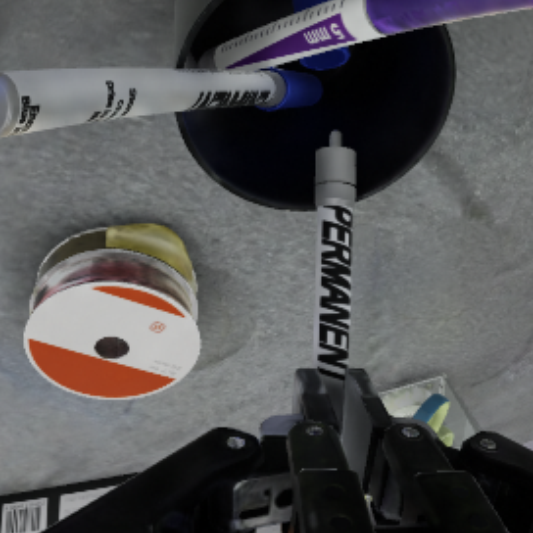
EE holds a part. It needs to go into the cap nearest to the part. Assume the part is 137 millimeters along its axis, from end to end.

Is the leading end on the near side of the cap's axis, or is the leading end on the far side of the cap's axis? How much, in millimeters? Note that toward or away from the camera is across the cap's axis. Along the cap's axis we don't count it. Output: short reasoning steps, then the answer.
Leading end at (335, 130), cap at (325, 58)
Gap along the axis ≈ 26.1 mm
Pushed straight in, it lands at (325, 60)
Its miss has a component of 2.1 px to the far side
Scale that way ≈ 1.33 px/mm
Offset = 2.1 / 1.33 = 1.6 mm
Answer: far side, 1.6 mm
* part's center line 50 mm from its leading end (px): (333, 282)
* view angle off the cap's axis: 62°
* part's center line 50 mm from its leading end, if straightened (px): (353, 282)
